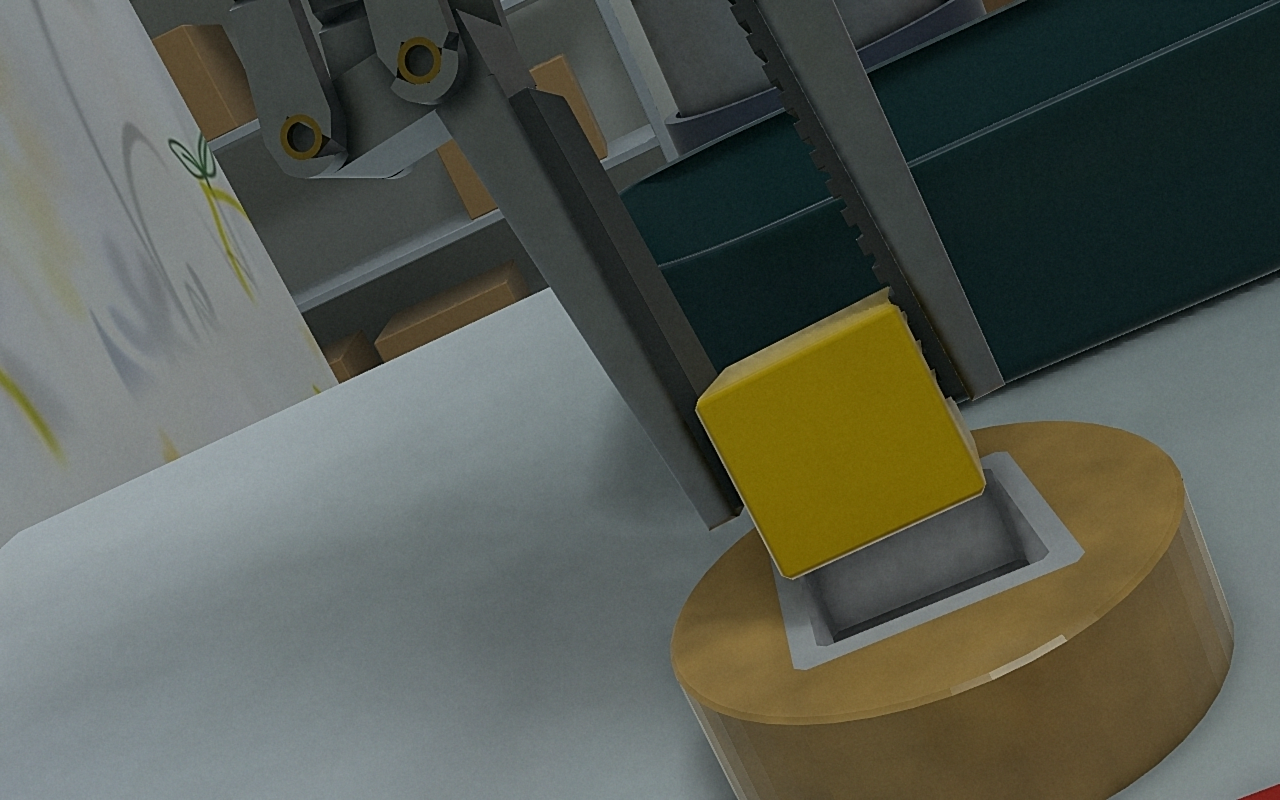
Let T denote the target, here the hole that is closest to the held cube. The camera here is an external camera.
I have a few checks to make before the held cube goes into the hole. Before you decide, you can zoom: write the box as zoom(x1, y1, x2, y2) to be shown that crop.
zoom(720, 310, 1150, 740)
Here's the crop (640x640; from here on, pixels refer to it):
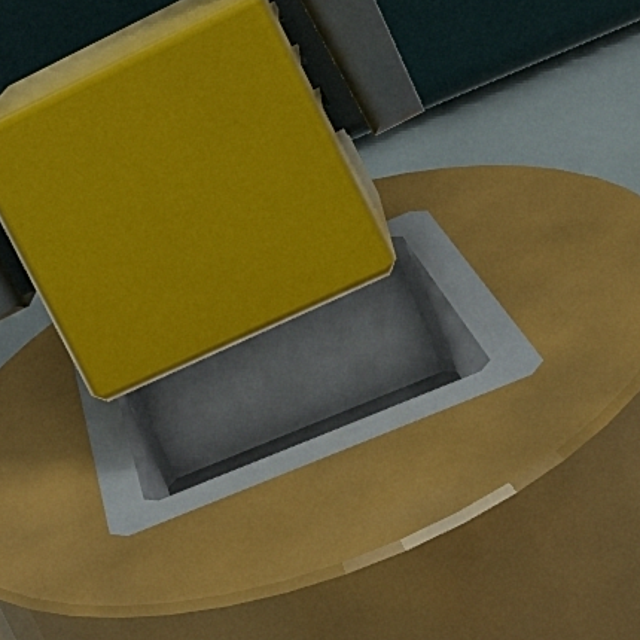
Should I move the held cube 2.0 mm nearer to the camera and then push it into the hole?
No. Tilt the held cube's tail end 3.7 deg to the right and 11.4 deg nearer to the camera, pivoting on its lower end. Roll it 6.3 deg anticlockwise, as seen from its tail end. Then make that move, and push it straight in.
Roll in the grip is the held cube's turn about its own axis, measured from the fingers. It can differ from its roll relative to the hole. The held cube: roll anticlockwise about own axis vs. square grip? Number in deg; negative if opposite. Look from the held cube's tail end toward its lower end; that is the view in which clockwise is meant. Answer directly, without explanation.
0.1
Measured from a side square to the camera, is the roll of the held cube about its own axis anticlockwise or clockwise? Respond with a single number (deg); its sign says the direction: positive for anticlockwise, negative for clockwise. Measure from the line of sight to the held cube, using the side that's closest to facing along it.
-7.0
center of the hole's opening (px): [281, 358]
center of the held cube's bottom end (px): [247, 299]
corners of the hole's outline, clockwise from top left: [106, 353], [399, 232], [494, 365], [145, 505]
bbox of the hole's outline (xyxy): [106, 232, 494, 505]
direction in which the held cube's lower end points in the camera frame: [0.46, 0.88, 0.06]
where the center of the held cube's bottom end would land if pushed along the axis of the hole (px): [271, 352]
